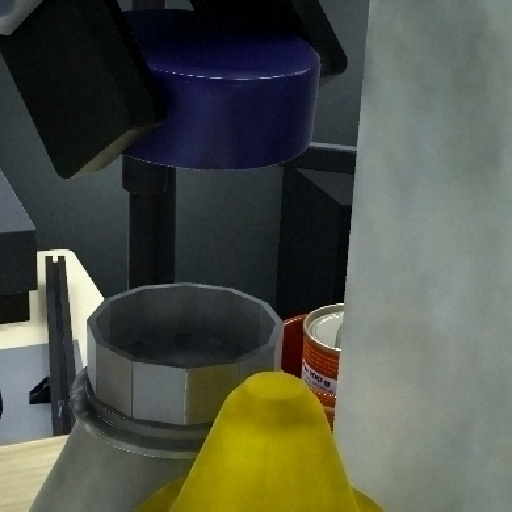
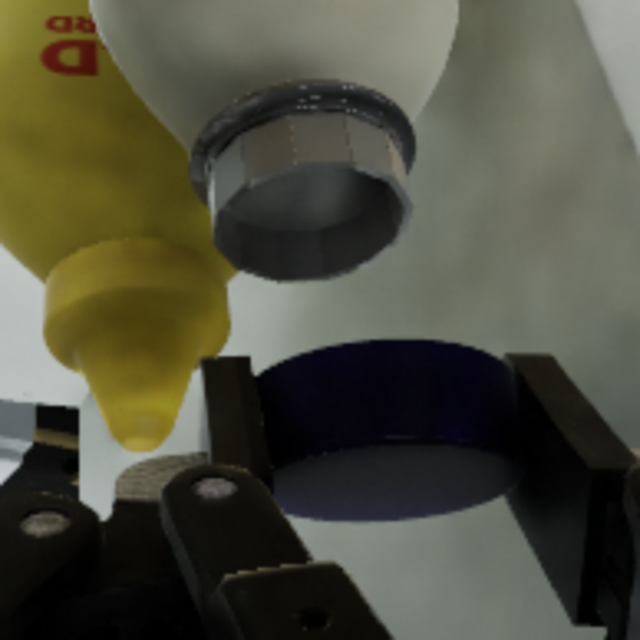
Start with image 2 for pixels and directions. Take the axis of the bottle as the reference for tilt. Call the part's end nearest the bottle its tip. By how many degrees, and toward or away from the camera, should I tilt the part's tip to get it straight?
7 degrees, away from the camera.
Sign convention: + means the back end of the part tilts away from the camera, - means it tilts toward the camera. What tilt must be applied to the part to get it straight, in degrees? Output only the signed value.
-7
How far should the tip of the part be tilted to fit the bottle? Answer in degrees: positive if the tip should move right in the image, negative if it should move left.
-4°
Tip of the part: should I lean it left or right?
Left.
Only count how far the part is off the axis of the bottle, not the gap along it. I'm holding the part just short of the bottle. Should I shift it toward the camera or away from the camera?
I should shift it away from the camera.
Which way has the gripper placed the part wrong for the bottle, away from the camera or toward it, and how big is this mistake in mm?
Toward the camera, 3 mm.
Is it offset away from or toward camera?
Toward
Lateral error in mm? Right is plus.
5 mm
